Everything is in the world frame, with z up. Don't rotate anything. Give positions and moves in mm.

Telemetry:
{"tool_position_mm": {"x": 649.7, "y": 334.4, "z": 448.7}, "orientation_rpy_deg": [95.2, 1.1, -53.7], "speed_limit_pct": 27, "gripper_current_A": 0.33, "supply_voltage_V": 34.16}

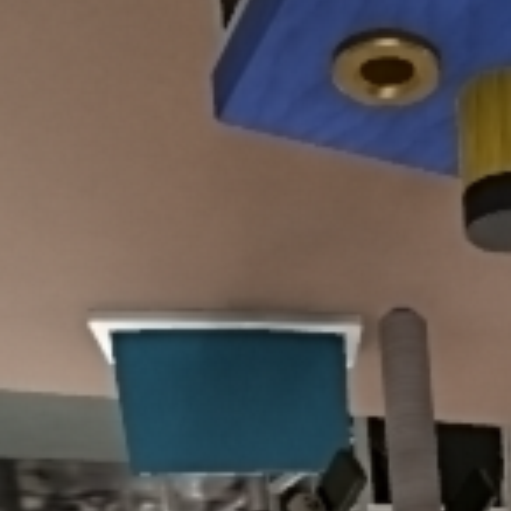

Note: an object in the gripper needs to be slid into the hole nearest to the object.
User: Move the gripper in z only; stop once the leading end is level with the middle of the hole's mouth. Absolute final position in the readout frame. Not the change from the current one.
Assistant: {"x": 649.7, "y": 334.4, "z": 415.7}
